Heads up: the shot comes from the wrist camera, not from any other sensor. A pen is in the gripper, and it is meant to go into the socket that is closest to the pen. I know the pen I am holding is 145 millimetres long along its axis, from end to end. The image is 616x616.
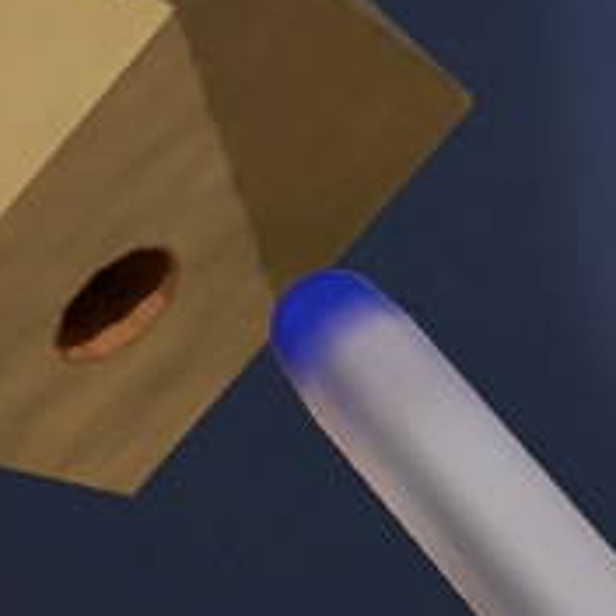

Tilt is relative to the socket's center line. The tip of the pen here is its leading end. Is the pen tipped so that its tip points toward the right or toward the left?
Its tip points toward the right.

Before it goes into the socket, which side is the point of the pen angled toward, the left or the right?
It's angled toward the right.

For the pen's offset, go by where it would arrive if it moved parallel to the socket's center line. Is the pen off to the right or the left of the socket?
It's off to the right.

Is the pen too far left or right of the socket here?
right

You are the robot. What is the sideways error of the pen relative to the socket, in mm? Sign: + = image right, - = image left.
+9 mm
